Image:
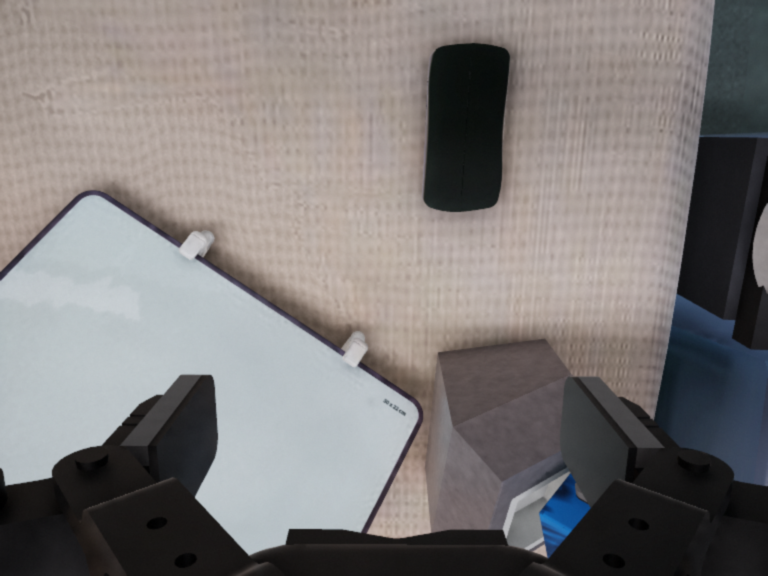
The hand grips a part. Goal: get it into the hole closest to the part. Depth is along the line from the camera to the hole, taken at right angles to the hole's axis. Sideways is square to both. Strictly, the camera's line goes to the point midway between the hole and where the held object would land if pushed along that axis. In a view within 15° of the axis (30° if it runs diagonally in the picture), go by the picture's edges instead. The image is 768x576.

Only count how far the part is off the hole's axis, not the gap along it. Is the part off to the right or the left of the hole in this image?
The right
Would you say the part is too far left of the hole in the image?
No
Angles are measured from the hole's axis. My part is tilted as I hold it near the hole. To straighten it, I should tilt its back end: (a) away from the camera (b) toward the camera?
a
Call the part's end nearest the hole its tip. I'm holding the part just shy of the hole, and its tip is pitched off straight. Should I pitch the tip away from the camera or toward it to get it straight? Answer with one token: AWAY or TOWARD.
TOWARD
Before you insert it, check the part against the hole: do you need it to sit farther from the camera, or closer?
Farther
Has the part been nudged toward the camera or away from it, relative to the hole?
Toward it
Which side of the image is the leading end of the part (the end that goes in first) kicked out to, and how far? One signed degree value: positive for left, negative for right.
18°
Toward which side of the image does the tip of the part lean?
Left
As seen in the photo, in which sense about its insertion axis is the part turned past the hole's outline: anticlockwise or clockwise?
anticlockwise
